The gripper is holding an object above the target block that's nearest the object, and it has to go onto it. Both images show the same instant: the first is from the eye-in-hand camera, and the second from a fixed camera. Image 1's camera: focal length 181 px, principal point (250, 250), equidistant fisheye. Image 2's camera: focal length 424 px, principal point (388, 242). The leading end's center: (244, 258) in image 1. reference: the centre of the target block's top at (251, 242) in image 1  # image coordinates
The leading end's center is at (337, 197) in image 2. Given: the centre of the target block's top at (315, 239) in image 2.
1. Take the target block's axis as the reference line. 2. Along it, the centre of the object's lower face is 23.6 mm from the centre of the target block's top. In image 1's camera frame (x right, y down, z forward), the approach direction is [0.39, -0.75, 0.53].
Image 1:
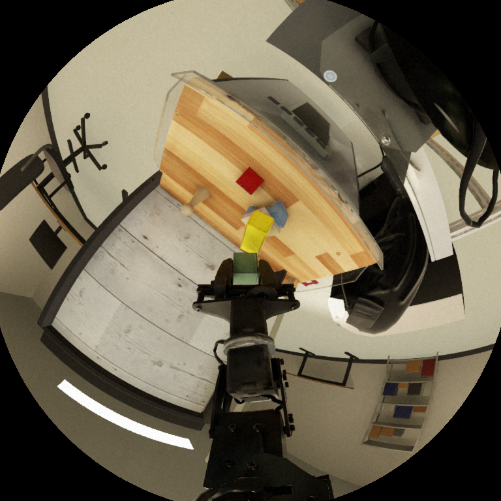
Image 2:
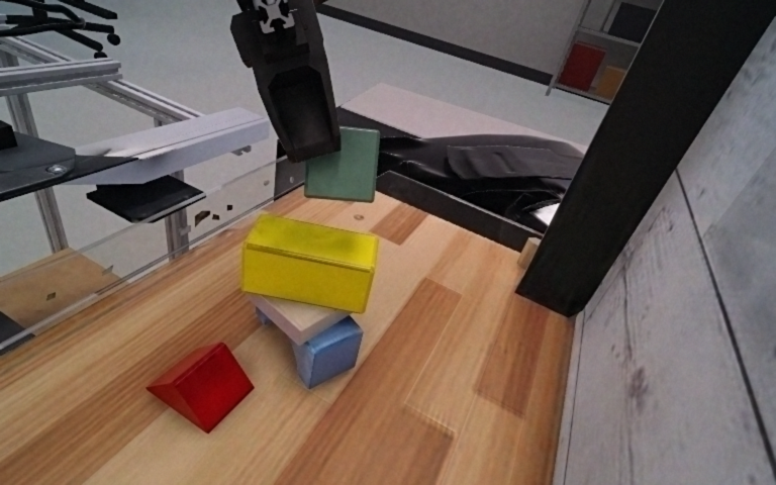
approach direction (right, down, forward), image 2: [-0.20, 0.80, 0.56]
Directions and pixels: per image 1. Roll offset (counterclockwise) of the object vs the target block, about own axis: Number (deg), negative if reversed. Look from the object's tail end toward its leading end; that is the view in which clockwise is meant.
+8
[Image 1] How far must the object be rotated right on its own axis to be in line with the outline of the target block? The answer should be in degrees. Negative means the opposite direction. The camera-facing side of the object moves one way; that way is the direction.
+8
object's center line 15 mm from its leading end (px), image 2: (340, 163)
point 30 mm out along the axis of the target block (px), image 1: (242, 259)
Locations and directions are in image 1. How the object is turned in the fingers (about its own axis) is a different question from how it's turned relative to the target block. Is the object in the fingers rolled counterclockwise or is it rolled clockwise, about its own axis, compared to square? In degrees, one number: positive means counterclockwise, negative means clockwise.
-1
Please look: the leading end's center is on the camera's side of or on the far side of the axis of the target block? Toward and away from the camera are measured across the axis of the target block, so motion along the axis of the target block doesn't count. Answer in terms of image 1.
far side
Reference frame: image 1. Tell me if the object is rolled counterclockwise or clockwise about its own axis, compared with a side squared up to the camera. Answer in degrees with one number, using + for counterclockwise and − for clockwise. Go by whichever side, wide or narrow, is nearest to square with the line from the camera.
-3
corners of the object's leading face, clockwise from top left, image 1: (233, 252), (257, 252), (255, 264), (233, 264)
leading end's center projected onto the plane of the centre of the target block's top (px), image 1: (251, 245)
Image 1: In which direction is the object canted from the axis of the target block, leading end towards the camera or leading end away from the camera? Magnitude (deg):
9° away
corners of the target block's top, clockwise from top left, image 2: (260, 211), (379, 235), (375, 269), (241, 243)
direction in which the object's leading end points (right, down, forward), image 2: [-0.09, 0.98, 0.17]
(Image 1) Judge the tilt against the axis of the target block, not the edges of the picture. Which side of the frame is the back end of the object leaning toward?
Right
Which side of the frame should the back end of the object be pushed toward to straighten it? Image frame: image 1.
Left
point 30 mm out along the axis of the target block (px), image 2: (322, 183)
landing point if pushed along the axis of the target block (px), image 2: (331, 240)
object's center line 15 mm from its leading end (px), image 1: (245, 268)
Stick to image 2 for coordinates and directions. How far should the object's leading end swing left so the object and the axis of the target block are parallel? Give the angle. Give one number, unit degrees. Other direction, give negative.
+4
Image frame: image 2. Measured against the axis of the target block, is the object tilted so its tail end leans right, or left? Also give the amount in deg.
4° left
